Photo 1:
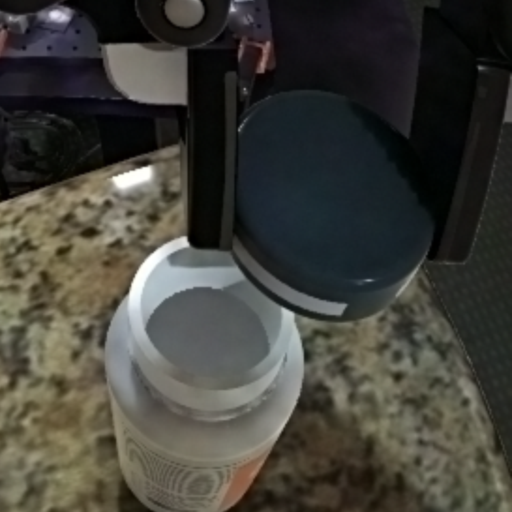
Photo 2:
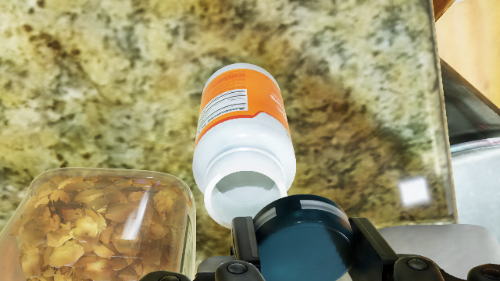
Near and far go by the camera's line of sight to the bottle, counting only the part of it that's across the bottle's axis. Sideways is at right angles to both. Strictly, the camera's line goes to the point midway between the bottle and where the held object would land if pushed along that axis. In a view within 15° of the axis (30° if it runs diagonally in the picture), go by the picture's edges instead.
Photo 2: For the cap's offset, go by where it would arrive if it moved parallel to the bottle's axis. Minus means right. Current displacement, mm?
-20 mm
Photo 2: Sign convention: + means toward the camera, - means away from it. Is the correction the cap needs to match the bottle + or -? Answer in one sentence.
The correction is -.
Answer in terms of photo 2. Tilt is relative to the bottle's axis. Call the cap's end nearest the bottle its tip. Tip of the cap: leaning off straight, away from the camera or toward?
Toward
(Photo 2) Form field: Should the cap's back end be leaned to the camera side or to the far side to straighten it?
The back end should be leaned 4° to the camera side.
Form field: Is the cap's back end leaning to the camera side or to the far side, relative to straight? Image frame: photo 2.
The back end leans 4° to the far side.
